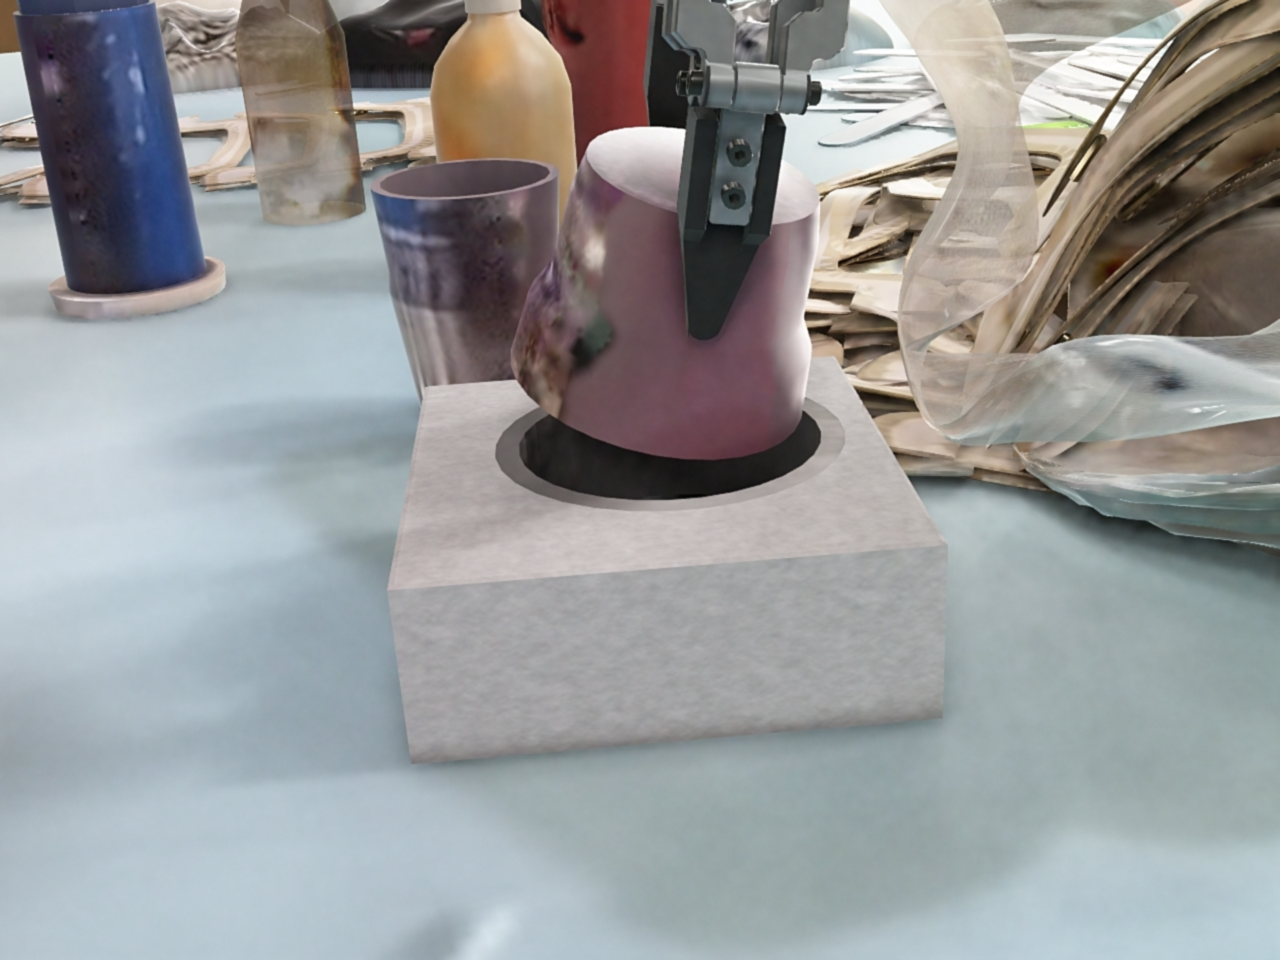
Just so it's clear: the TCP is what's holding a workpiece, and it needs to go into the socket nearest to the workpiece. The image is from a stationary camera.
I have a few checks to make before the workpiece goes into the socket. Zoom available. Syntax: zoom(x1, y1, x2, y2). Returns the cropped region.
zoom(340, 80, 990, 730)
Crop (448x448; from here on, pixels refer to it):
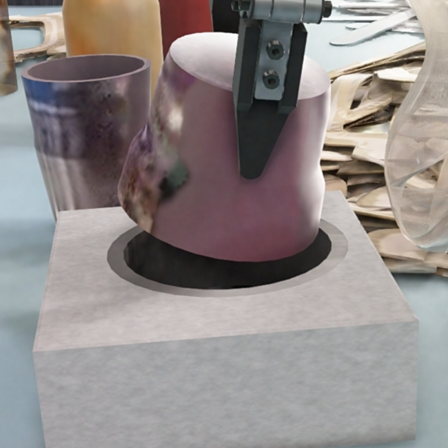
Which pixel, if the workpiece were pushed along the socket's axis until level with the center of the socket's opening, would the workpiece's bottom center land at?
[220, 244]
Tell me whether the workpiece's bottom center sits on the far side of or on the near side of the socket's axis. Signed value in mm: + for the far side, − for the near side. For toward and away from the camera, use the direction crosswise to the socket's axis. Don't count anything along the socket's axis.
3
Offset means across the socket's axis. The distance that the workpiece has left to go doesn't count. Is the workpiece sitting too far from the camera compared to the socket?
Yes
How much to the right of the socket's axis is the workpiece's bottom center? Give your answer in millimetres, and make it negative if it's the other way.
-2
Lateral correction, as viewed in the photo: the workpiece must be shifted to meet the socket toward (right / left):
Right
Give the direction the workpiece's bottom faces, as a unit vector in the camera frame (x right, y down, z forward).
[-0.19, 0.83, 0.53]
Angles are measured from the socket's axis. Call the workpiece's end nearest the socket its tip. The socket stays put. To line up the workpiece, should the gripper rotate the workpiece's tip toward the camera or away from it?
Rotate the tip 9° toward the camera.
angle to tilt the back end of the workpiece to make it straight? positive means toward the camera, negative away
-9°
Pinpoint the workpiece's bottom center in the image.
[218, 205]
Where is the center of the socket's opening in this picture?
[227, 246]
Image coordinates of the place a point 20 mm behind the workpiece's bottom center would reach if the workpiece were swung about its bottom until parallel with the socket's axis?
[216, 157]
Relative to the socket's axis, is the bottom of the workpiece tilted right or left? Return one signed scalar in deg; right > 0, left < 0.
-14
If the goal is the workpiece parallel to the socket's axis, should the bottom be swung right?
yes
